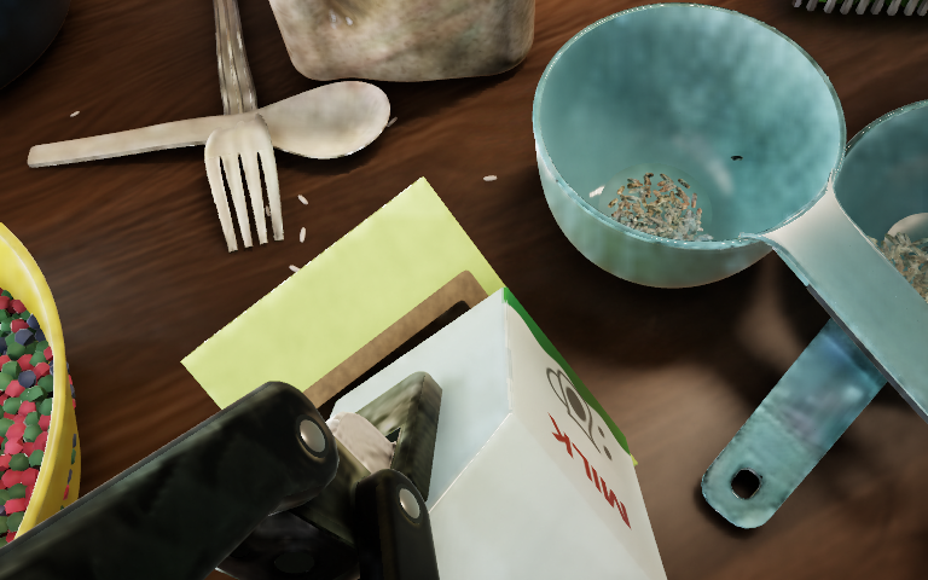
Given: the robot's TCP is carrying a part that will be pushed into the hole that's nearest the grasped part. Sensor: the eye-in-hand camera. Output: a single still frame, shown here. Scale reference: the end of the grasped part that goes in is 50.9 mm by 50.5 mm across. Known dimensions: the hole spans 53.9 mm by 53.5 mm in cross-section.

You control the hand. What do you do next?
Tilt the part's back end 11 deg right and 12 deg toward the camera, pivoting on its leading end. Move the part 11.4 mm left and 6.0 mm away from the camera. Then push it straight in.

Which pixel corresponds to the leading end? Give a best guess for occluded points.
(482, 419)

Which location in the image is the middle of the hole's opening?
(441, 443)

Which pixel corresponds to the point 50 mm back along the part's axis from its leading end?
(481, 566)

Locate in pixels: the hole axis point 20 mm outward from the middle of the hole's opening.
(447, 472)

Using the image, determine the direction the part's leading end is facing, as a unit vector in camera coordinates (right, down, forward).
[0.02, -0.37, 0.93]

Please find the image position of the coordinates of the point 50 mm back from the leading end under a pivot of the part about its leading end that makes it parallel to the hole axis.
(518, 502)

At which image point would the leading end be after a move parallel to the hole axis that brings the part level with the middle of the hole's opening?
(476, 407)
